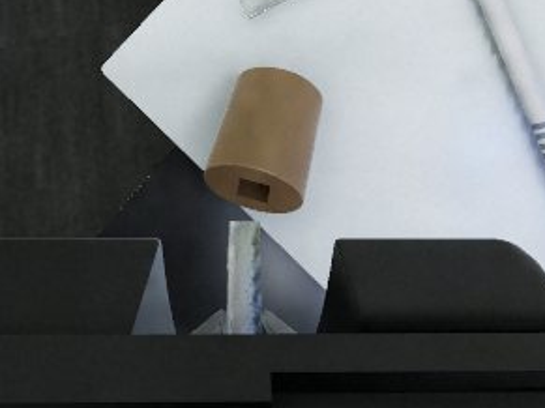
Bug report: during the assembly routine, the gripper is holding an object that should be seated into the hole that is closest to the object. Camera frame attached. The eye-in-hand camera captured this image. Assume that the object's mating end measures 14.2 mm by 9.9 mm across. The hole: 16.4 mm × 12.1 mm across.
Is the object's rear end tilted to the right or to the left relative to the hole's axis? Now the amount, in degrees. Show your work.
Leading end at (243, 229)
20 mm back along its center line: (243, 294)
If it were straight, that would be at (226, 293)
The difference has a component of 16.5 px to the right
At about 3.27 px/mm, that's 16.5 / 3.27 = 5.0 mm
Its rear end leans asin(5.0 / 20) = 14° that way, so its leading end points to the left
Final answer: 14° right

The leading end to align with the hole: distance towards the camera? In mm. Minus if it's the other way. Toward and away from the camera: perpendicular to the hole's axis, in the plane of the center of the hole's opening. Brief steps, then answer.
Leading end at (243, 229), hole at (252, 190)
Gap along the axis ≈ 14.5 mm
Pushed straight in, it lands at (254, 188)
Its miss has a component of 2.8 px nearer to the camera
Scale that way ≈ 1.1 px/mm
Offset = 2.8 / 1.1 = 2.5 mm
Final answer: -2.5

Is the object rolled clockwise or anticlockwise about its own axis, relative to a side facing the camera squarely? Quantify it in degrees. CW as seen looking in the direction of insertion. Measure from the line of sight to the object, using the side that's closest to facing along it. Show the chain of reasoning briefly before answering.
Across its leading end, its midline runs from (228, 228) to (258, 229)
Square to the camera, that would run from (228, 229) to (258, 229)
So it's rolled about 2° clockwise
Final answer: 2° clockwise

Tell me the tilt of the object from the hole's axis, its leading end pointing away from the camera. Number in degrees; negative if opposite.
6
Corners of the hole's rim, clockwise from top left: (236, 176), (270, 185), (267, 203), (235, 194)
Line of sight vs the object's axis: 68°
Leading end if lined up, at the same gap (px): (241, 231)
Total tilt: 16°
